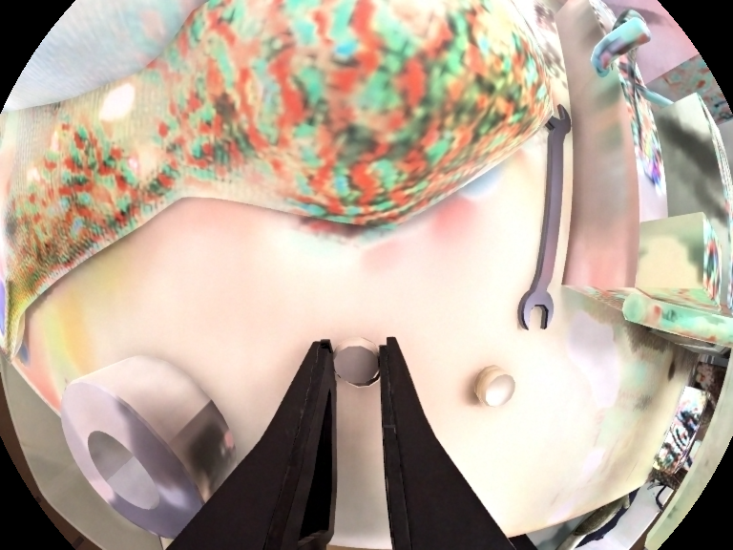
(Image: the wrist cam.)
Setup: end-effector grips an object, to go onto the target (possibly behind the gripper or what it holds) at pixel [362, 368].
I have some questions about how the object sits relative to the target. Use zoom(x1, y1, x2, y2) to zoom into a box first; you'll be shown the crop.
zoom(290, 300, 420, 430)
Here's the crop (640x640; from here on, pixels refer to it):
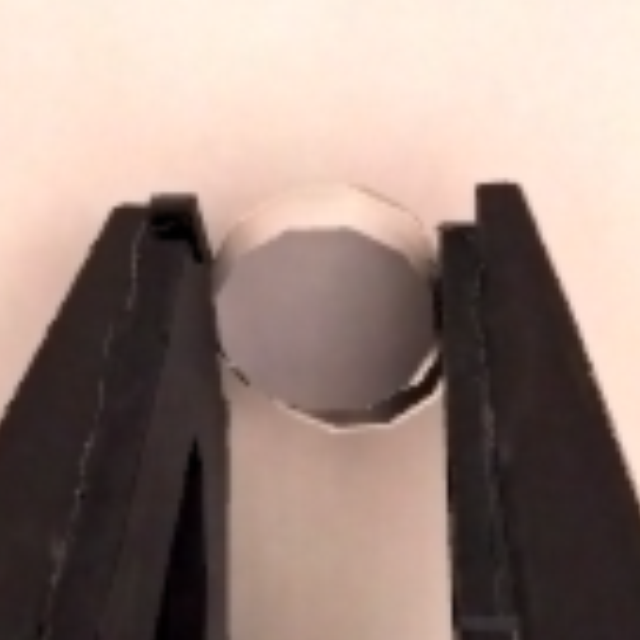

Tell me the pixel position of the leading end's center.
(329, 288)

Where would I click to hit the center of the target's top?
(356, 336)

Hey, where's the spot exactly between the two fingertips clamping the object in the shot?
(323, 257)

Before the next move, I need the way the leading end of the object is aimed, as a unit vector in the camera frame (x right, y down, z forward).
[0.02, -0.22, 0.98]

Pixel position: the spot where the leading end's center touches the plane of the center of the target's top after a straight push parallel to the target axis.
(326, 270)

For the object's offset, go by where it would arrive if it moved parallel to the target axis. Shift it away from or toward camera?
Away

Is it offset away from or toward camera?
Toward

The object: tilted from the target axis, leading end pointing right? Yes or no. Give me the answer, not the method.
yes

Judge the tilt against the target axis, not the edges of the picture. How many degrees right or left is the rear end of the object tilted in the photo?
9° left.
